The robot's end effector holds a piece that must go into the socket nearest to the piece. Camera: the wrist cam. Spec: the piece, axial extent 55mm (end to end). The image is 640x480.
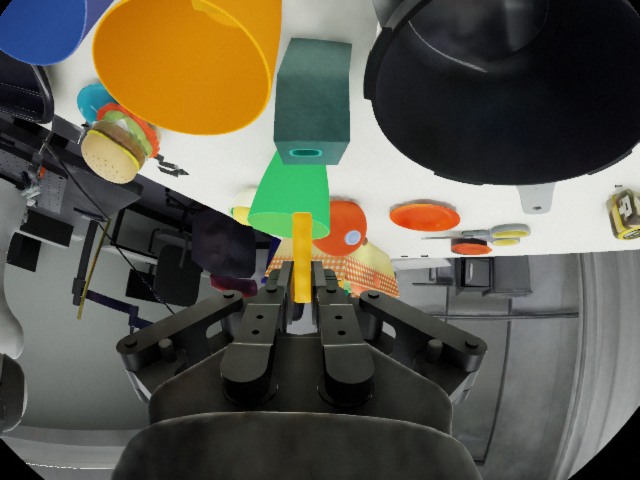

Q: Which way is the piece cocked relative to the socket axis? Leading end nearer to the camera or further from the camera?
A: Nearer
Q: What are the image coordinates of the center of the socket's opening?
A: (305, 153)
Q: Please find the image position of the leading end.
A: (302, 212)
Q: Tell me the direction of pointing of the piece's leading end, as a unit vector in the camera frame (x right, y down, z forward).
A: [0.01, -0.98, -0.20]
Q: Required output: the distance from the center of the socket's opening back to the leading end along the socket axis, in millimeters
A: 34.3 mm
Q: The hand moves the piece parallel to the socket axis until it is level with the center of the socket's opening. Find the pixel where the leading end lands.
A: (302, 154)
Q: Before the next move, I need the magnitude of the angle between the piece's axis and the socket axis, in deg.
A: 8 deg
